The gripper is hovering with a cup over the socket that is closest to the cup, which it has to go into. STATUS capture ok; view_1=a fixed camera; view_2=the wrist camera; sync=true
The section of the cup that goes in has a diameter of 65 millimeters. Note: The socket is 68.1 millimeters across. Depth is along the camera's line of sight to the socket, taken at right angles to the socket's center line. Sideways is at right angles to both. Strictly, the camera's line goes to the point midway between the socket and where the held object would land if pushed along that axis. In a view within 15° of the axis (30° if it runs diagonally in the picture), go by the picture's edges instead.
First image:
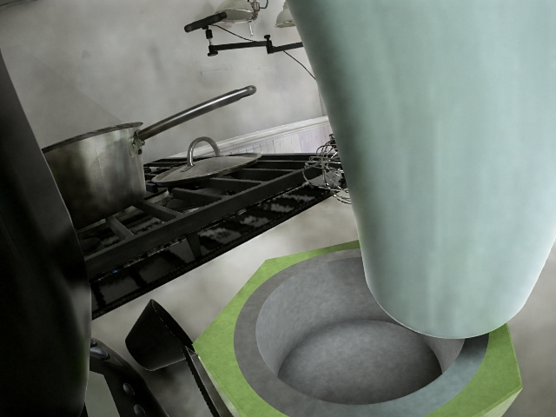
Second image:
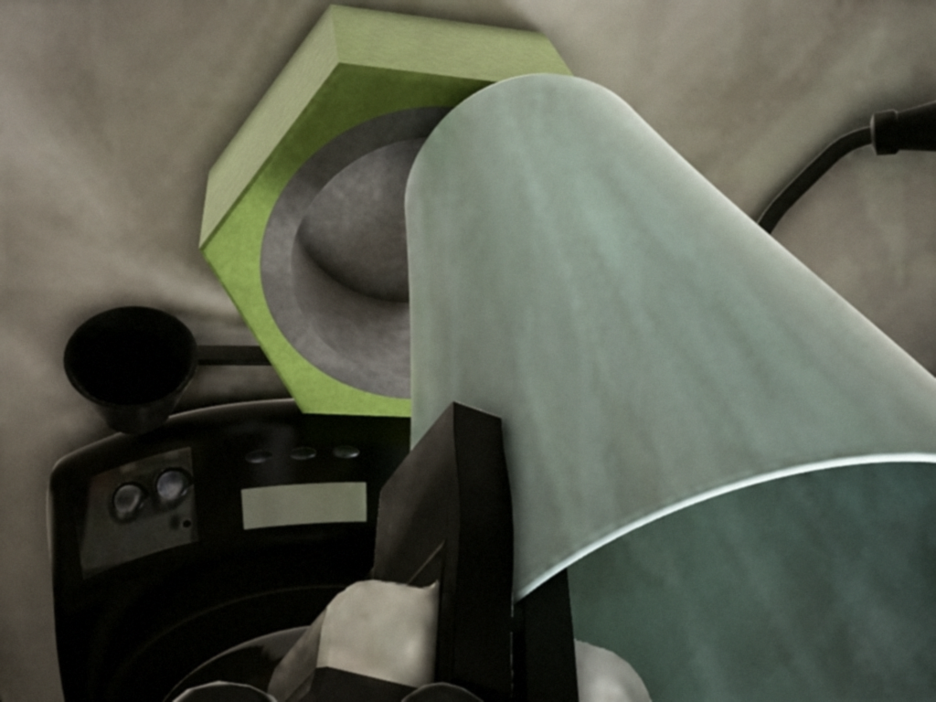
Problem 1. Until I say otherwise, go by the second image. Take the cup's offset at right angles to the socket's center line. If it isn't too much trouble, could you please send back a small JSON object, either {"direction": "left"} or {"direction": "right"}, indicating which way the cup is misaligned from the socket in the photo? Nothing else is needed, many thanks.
{"direction": "right"}
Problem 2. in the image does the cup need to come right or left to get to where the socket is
left
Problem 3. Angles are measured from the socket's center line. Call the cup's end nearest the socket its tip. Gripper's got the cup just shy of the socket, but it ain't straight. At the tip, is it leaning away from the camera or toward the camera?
Toward
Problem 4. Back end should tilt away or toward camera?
toward
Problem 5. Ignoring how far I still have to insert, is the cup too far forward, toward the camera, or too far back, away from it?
It's too far forward.
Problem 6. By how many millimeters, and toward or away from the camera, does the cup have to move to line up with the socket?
15.2 mm away from the camera.
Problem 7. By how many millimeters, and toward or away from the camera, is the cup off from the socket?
15.2 mm toward the camera.
